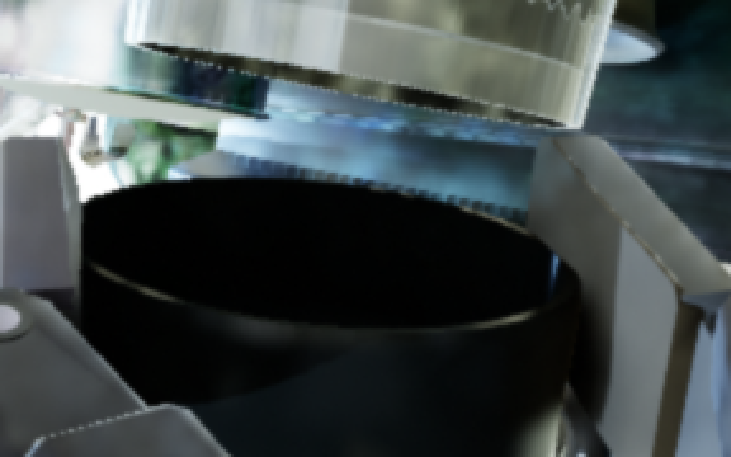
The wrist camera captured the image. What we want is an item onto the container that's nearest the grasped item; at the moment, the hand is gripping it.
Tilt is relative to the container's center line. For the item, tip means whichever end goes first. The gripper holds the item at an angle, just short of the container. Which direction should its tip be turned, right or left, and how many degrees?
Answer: Right, 5.1 degrees
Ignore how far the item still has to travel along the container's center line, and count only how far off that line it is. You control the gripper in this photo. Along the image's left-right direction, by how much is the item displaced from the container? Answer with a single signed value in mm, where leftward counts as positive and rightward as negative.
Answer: +0.6 mm
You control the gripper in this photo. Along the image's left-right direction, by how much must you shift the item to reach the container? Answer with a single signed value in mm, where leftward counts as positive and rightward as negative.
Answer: -0.6 mm
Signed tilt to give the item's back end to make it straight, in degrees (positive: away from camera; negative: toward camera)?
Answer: -13.3°
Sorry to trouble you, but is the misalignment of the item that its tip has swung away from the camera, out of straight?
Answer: No
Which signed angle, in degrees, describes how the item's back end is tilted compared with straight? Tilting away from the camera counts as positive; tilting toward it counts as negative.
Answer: +13.3°
